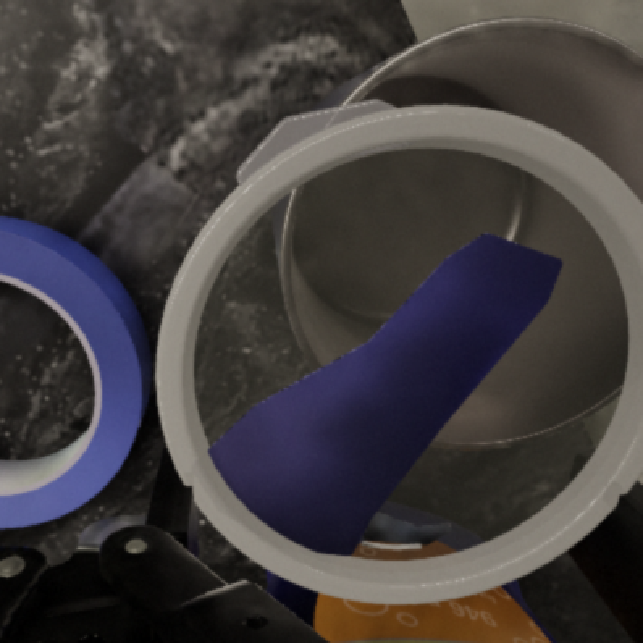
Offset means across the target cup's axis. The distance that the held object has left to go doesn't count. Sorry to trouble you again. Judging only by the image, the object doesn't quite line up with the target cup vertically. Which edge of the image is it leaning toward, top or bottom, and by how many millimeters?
Bottom, 20 mm

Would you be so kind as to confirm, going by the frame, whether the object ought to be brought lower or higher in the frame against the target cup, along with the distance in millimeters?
Higher, 20 mm

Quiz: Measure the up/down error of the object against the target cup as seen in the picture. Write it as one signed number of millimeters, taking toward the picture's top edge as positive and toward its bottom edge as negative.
-20 mm

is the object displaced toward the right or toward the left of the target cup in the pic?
toward the left

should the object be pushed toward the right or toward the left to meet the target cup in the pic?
toward the right

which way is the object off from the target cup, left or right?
left
